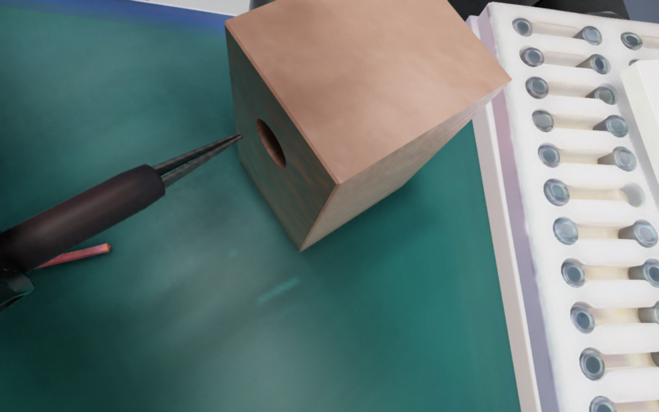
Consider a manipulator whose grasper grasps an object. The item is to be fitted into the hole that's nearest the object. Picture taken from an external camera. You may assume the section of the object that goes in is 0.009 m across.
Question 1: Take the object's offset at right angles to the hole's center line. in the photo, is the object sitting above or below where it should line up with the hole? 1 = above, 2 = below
1
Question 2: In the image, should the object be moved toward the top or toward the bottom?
Bottom
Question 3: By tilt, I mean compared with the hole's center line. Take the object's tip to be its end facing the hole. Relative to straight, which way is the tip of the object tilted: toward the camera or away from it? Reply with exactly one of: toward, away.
away
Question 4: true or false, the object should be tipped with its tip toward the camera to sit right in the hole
true
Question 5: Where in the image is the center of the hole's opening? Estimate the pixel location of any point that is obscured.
(271, 144)
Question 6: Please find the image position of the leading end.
(241, 134)
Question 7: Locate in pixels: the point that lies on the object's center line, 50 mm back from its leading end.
(21, 248)
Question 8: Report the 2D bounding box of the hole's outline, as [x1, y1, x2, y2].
[256, 118, 286, 168]
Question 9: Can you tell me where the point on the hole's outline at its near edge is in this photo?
(278, 141)
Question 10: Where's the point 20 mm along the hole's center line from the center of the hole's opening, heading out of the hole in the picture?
(200, 181)
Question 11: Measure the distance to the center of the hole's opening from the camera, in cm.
10.2 cm
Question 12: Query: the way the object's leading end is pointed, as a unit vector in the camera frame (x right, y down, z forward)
[0.73, -0.51, 0.45]
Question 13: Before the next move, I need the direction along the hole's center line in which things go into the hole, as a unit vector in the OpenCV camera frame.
[0.81, -0.50, 0.31]
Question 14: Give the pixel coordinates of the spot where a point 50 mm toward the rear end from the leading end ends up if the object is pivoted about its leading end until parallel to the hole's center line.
(30, 242)
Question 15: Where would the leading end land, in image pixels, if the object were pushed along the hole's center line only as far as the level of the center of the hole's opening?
(261, 124)
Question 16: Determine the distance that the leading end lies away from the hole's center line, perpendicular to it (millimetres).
5.5 mm
